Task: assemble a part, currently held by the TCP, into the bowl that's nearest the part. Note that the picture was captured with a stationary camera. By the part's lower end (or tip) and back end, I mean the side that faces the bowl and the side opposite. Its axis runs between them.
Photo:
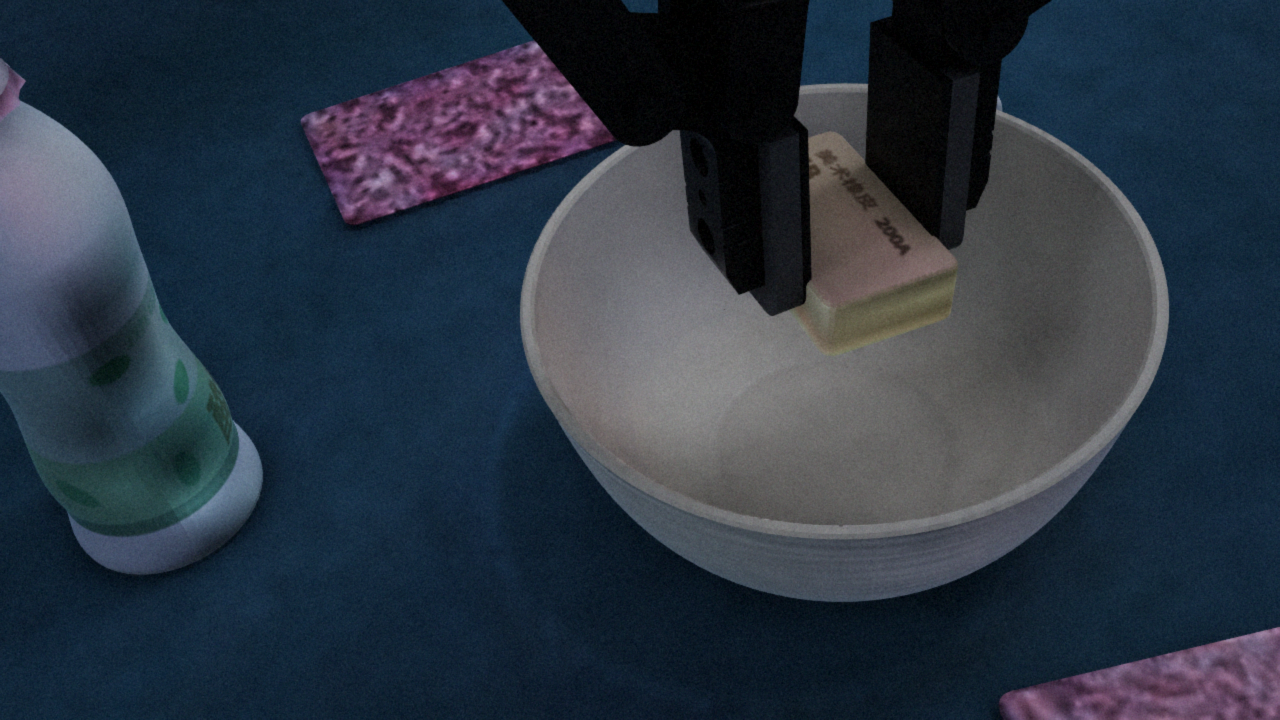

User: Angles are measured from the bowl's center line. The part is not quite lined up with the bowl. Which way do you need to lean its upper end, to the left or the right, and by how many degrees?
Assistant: To the left, 3°

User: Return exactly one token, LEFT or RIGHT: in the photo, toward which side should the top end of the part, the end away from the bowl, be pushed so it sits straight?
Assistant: LEFT
